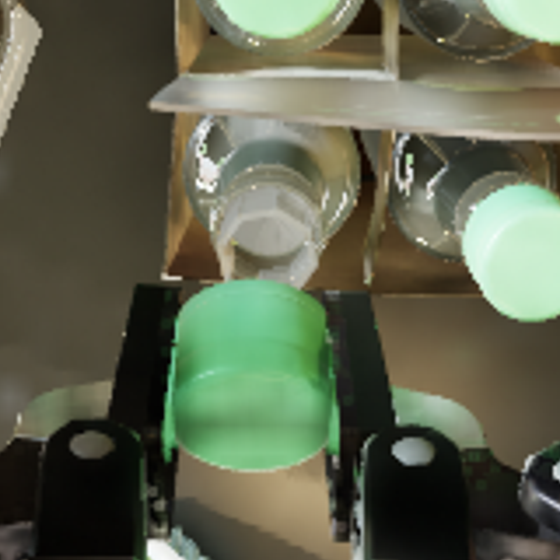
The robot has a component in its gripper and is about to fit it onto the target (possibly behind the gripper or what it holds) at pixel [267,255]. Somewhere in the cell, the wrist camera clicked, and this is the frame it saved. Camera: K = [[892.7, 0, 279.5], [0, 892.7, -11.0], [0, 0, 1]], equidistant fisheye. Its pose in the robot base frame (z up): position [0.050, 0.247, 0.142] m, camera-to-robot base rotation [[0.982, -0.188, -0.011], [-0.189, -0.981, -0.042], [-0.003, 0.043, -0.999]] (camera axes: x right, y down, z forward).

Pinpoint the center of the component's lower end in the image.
[253, 335]
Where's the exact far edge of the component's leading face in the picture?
[249, 385]
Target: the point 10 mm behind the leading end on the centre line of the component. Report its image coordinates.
[252, 382]
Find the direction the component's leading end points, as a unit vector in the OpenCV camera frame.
[0.00, -0.41, 0.91]
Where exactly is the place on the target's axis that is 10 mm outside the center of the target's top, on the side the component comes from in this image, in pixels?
[266, 273]
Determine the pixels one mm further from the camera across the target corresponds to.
4.7
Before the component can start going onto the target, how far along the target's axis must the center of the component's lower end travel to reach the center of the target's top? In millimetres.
38.4 mm
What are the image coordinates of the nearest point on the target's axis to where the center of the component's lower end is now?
[263, 335]
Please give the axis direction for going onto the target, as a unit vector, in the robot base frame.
[0.00, 0.00, -1.00]
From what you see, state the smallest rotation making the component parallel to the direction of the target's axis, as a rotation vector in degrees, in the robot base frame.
[-22, 4, 0]
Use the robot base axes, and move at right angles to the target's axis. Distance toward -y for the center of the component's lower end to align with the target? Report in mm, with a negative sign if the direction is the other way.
0.4
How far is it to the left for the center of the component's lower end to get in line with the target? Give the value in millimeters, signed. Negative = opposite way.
-1.5
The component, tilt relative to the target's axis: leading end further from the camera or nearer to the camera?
nearer
